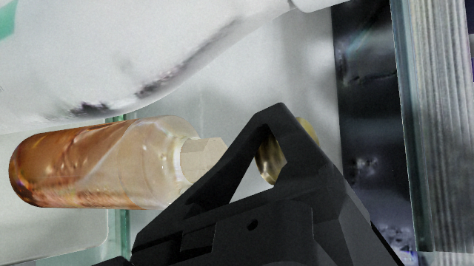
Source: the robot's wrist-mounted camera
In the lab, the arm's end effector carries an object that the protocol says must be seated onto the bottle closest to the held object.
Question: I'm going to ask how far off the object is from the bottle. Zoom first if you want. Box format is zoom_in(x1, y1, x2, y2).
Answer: zoom_in(170, 90, 320, 240)
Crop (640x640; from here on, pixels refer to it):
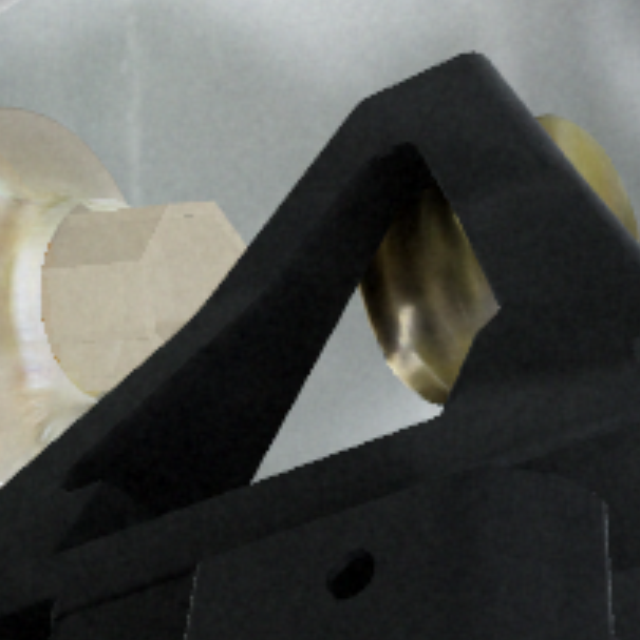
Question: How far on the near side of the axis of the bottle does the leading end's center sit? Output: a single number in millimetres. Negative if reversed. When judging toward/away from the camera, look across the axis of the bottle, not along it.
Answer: -0.6
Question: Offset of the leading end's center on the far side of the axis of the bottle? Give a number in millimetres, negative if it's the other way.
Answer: 0.6
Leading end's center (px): [427, 275]
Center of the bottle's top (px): [200, 291]
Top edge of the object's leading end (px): [402, 148]
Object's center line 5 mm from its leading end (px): [470, 266]
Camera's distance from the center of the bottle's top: 19.0 cm
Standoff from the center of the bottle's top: 27.8 mm
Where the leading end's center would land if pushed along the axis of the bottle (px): [203, 292]
